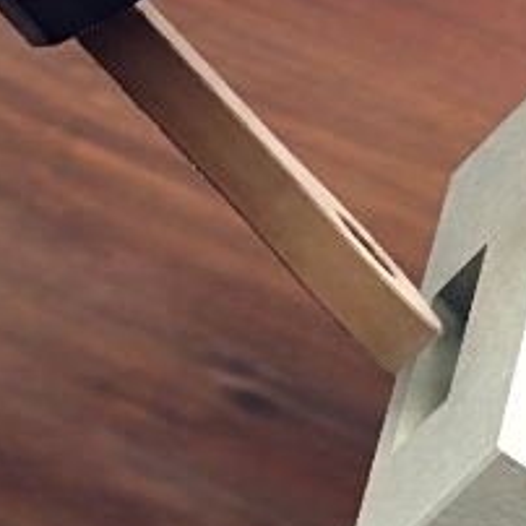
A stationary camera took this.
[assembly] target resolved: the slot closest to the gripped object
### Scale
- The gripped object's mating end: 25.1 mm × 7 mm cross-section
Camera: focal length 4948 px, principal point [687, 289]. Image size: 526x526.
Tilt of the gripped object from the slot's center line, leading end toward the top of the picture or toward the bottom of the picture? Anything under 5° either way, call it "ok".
Down
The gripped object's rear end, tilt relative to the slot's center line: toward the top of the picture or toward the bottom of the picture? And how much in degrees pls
Up, 12°
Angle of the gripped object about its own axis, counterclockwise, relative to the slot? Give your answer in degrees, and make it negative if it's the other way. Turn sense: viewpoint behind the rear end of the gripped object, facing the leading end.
27
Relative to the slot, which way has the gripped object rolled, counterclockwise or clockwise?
Counterclockwise
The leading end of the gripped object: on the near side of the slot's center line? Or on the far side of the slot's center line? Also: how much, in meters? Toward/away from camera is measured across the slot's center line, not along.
Far side, 0.0008 m
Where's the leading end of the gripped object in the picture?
[419, 349]
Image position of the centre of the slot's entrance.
[440, 346]
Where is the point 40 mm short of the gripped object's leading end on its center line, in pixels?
[166, 77]
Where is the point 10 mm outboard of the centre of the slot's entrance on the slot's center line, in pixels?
[365, 294]
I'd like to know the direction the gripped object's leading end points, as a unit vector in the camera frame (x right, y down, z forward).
[0.65, 0.71, 0.27]
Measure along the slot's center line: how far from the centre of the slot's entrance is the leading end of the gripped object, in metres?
0.0014 m
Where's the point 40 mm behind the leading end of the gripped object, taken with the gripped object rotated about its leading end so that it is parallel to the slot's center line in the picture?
[115, 137]
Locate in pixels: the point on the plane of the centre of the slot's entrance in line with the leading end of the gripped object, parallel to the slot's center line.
[430, 357]
